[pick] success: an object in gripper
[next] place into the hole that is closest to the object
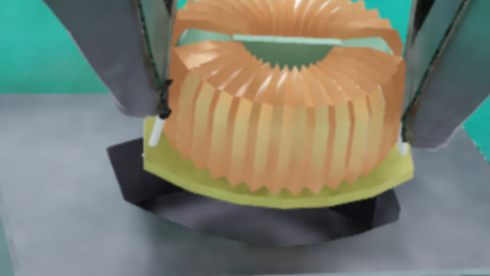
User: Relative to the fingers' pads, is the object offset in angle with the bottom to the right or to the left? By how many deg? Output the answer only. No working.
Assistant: 0°

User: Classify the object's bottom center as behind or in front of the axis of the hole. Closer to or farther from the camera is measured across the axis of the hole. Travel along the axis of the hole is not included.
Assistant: Behind

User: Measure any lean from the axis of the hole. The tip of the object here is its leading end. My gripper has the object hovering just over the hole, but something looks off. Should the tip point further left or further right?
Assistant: Further left.

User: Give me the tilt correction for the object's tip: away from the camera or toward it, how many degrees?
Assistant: Toward the camera, 9°

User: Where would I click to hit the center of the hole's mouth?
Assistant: [259, 180]

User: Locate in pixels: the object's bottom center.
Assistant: [272, 141]

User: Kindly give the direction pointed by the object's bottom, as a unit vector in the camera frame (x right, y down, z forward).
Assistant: [-0.12, 0.86, 0.50]

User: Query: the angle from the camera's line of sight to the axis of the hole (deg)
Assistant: 62°

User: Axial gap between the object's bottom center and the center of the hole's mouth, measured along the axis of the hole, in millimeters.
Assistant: 4 mm

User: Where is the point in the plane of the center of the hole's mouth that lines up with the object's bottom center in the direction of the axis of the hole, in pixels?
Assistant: [268, 173]

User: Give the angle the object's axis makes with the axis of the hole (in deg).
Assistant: 9°
